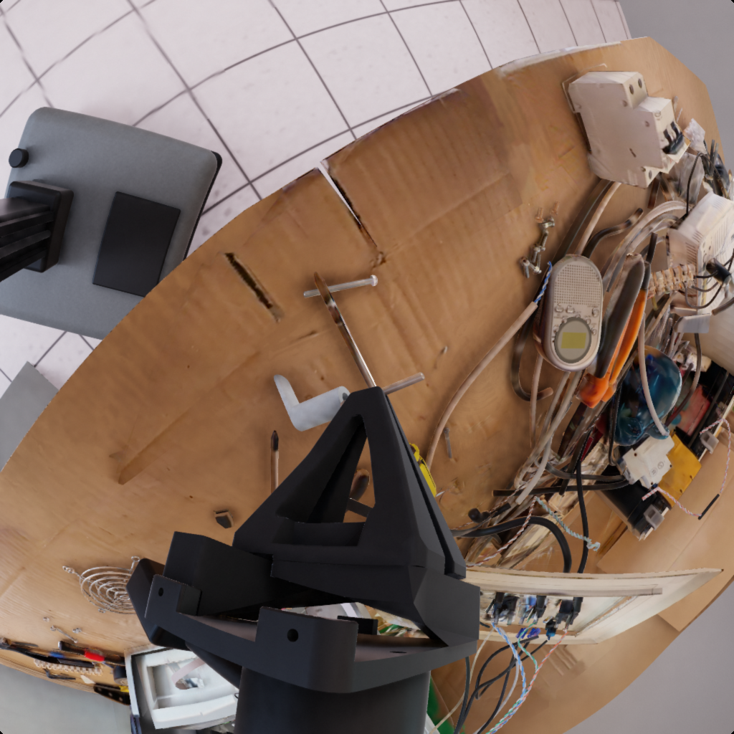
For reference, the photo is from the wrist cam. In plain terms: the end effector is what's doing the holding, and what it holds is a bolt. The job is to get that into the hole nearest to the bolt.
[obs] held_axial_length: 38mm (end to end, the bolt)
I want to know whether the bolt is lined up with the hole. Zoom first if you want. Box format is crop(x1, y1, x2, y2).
crop(310, 360, 410, 460)
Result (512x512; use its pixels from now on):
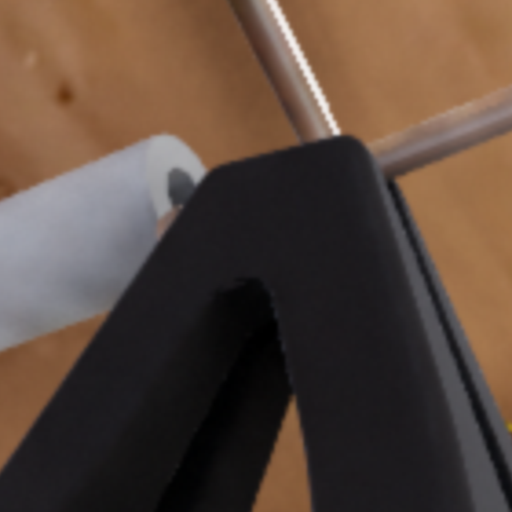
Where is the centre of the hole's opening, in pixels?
[187, 202]
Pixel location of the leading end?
[165, 248]
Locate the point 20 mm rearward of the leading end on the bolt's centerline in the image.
[377, 161]
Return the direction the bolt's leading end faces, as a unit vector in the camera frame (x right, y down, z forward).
[-0.87, 0.39, 0.30]
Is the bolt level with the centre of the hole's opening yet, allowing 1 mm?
yes
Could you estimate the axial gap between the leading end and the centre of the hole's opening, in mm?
0.3
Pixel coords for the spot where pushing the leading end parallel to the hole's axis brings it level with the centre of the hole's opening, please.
[163, 249]
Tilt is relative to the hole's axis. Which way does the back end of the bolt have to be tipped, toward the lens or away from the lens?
Toward the lens
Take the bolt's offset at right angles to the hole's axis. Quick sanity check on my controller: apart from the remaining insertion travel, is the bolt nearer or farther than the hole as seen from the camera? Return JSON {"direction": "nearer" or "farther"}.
{"direction": "nearer"}
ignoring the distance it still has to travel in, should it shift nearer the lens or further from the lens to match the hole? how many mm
further from the lens, 7.7 mm
